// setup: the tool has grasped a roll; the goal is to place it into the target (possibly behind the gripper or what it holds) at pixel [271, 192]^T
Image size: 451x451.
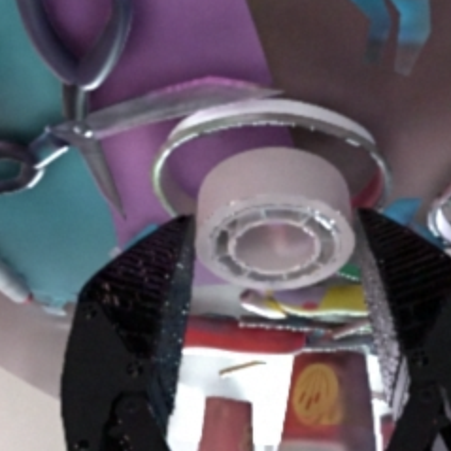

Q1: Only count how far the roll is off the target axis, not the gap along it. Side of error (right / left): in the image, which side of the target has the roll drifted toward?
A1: Right

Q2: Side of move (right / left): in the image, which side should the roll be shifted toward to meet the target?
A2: Left

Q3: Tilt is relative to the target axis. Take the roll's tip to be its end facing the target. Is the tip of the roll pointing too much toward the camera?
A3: No

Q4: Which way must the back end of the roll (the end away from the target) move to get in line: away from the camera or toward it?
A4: Away from the camera

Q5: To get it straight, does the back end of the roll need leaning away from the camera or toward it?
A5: Away from the camera

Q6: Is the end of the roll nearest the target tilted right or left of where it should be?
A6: left

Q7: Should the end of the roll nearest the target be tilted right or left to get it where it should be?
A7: right

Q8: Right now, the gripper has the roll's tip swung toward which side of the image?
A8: Left

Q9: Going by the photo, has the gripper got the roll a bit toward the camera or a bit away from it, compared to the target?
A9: A bit toward the camera, 4.0 mm.
